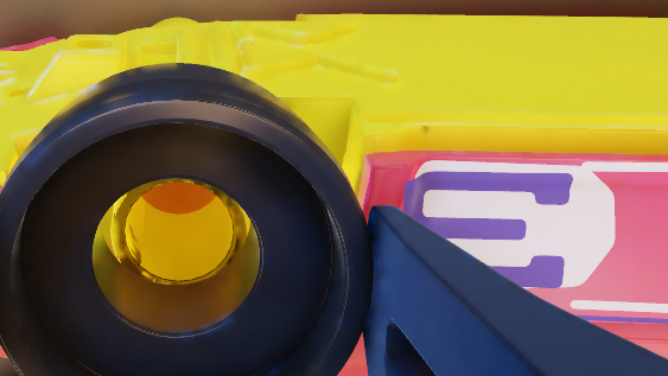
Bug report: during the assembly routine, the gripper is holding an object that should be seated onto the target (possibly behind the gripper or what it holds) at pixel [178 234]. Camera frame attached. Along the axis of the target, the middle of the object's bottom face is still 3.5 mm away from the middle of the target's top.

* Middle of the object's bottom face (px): (175, 214)
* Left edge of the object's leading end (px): (19, 214)
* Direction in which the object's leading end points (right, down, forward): [0.05, -0.29, 0.95]
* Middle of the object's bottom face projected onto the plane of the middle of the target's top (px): (175, 205)

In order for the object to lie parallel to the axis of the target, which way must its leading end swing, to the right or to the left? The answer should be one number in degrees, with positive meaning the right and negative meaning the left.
0

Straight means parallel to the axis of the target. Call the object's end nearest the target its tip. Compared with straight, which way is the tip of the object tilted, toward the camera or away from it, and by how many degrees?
Away from the camera, 2°

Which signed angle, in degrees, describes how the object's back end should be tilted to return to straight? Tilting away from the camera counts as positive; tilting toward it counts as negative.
+2°

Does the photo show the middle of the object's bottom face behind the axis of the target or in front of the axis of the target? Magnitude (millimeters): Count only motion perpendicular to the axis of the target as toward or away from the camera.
In front, 4.7 mm

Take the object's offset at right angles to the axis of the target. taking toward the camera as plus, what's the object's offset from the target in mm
+4.7 mm

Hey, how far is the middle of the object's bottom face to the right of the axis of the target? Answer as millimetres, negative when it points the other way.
-0.6
